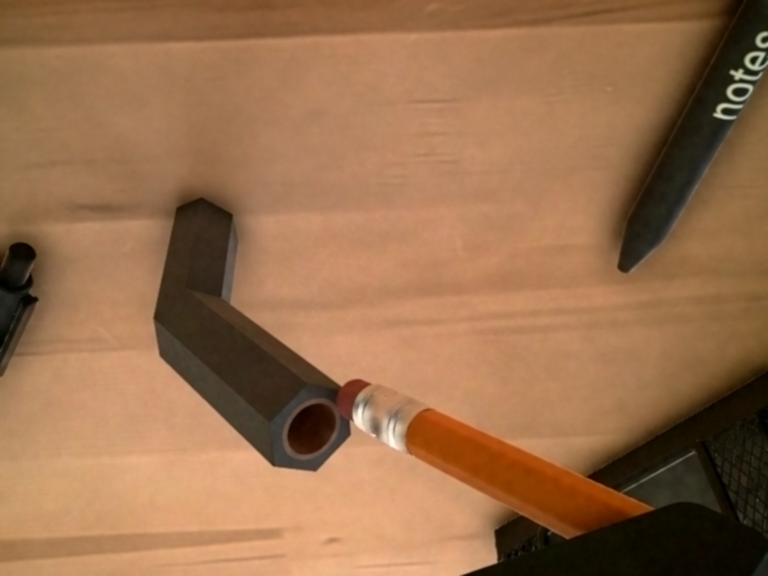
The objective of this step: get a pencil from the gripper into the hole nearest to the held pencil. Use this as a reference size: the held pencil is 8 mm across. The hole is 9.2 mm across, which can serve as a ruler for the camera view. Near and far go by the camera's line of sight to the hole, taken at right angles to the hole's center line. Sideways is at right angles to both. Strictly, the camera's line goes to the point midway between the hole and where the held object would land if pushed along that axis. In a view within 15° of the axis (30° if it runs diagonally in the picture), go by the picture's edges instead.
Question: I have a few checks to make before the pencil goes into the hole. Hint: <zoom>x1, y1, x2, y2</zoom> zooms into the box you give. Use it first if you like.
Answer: <zoom>260, 240, 510, 490</zoom>
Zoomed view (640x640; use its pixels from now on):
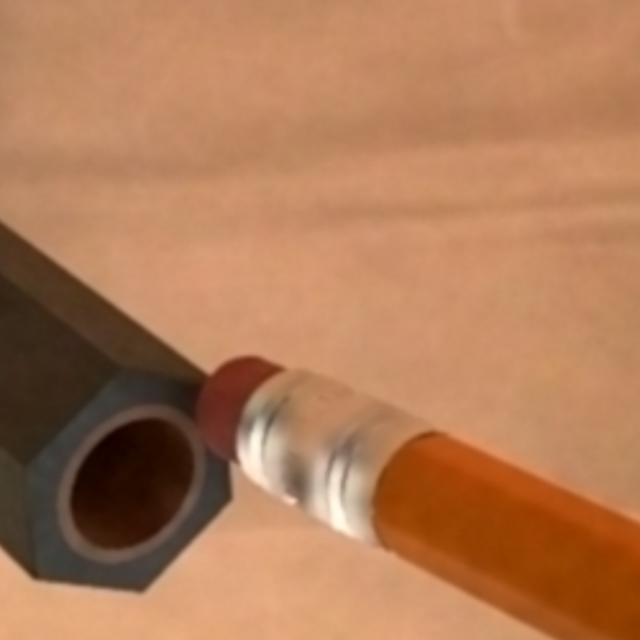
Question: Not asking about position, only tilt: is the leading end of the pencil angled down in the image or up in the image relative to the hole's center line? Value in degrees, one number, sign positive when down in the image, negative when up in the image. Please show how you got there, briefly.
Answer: Leading end at (233, 402)
30 mm back along its center line: (564, 564)
If it were straight, that would be at (538, 628)
The difference has a component of 66.1 px up in the image
At about 18.72 px/mm, that's 66.1 / 18.72 = 3.5 mm
Its back end leans asin(3.5 / 30) = 7° that way, so its leading end points down in the image
=> 7
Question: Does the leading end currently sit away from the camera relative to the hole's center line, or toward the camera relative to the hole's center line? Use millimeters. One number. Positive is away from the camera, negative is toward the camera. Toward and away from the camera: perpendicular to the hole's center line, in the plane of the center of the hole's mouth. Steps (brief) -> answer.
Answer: Leading end at (233, 402), hole at (133, 484)
Gap along the axis ≈ 1.6 mm
Pushed straight in, it lands at (220, 392)
Its miss has a component of 11.9 px away from the camera
Scale that way ≈ 11.64 px/mm
Offset = 11.9 / 11.64 = 1.0 mm
=> 1.0
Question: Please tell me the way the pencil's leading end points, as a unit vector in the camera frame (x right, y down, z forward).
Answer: [-0.62, -0.20, 0.76]
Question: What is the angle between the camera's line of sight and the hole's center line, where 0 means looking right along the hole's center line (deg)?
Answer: 42
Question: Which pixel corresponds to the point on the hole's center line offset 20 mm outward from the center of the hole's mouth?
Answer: (313, 636)
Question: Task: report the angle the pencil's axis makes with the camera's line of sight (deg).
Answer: 41
